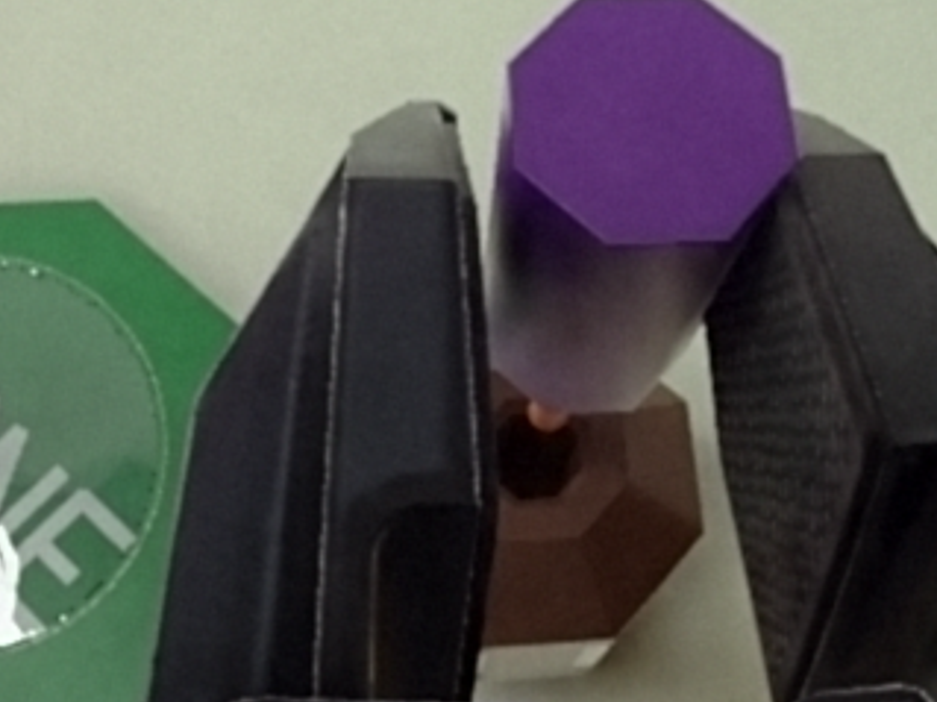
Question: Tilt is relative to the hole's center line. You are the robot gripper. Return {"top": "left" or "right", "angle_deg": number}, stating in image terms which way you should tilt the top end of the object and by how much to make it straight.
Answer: {"top": "left", "angle_deg": 1.7}
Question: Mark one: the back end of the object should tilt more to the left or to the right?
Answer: left
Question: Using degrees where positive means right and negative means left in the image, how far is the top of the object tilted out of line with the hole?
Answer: 1.7°
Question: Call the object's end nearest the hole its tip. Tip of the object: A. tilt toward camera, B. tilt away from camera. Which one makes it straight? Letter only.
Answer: A
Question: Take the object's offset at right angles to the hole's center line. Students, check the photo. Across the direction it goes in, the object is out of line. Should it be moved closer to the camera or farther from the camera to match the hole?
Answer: Closer
